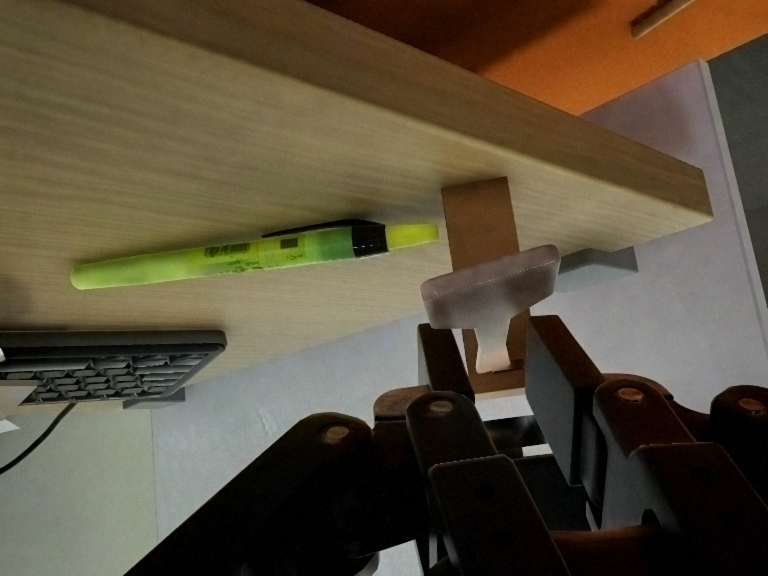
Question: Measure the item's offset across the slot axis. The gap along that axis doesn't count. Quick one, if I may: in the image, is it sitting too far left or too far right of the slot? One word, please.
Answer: left
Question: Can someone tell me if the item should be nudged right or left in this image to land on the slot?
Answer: It should be nudged right.
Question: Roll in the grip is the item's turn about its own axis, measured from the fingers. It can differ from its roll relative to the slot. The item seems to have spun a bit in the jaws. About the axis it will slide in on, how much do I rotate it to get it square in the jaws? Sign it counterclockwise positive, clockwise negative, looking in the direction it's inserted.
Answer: -11°
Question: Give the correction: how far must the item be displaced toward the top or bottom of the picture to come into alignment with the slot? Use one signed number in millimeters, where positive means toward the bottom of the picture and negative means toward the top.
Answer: -0.7 mm
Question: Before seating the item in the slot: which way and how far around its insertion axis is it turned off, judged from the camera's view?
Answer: counterclockwise 8°
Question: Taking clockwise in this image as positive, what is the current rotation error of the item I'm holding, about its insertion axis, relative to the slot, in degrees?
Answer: -8°
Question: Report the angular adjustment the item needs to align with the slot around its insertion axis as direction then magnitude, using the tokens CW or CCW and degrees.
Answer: CW 8
